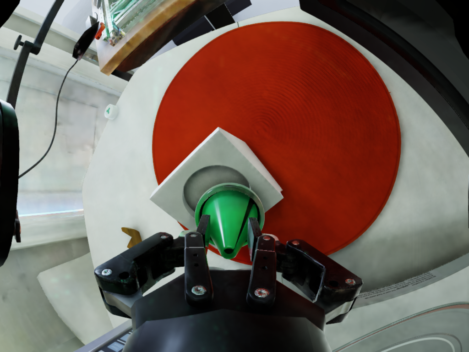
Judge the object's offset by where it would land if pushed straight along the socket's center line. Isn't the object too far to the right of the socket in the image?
Yes
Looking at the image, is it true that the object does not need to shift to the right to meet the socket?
Yes
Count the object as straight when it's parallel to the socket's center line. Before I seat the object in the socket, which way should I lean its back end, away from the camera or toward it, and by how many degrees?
Away from the camera, by 12 degrees.
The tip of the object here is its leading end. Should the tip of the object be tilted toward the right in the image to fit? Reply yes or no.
no
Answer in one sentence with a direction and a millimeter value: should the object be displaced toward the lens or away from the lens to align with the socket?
It should be displaced 17.6 mm toward the lens.
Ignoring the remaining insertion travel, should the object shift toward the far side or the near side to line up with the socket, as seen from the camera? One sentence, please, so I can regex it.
It should shift toward the near side.
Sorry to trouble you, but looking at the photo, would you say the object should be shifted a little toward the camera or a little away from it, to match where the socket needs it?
toward
